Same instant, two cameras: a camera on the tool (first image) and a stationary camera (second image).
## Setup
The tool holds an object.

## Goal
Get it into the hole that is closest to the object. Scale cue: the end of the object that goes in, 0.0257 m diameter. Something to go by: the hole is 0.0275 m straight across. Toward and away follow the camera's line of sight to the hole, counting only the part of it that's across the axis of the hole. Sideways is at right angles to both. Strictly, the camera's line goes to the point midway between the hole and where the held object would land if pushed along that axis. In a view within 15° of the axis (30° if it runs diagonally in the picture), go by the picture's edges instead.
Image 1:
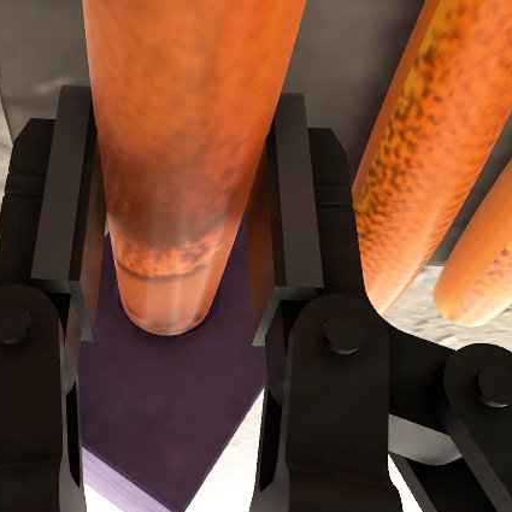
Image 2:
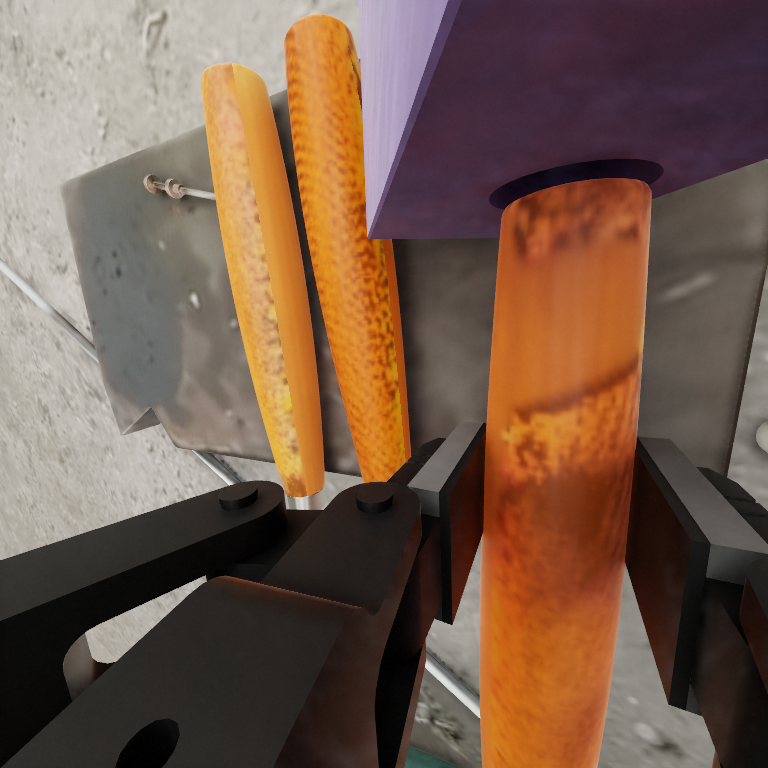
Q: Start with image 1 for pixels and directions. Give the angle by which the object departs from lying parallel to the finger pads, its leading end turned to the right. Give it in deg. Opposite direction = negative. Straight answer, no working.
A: -1
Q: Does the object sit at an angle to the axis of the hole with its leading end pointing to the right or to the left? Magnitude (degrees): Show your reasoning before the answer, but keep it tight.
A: Leading end at [166, 295]
50 mm back along its center line: [177, 170]
If it were straight, that would be at [182, 170]
The difference has a component of 5.0 px to the left
At about 5.64 px/mm, that's 5.0 / 5.64 = 0.9 mm
Its back end leans asin(0.9 / 50) = 1° that way, so its leading end points to the right
Answer: Right, 1°
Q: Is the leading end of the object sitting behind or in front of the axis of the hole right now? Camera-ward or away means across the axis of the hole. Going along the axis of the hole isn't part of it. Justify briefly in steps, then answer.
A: Image 1: leading end at [166, 295], hole at [168, 286]
Image 2: leading end at [570, 198], hole at [567, 190]
Let g be the gap along the axis, d the offset away from image 1's camera, and s the offset to the right in image 1
s ≈ -0.2 mm
In image 1 it looks -2.5 mm out along the axis: 0.46 g + 0.89 d = -2.5
In image 2 it looks 1.3 mm out along the axis: 0.97 g + 0.25 d - 0.02 s = 1.3
Solving: g = 2.4 mm, d = -4.0 mm
Answer: In front
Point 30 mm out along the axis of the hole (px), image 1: [177, 221]
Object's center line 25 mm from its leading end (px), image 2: [560, 342]
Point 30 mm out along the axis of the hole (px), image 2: [553, 353]
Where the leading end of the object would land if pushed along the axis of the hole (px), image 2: [571, 183]
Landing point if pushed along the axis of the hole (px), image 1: [165, 300]
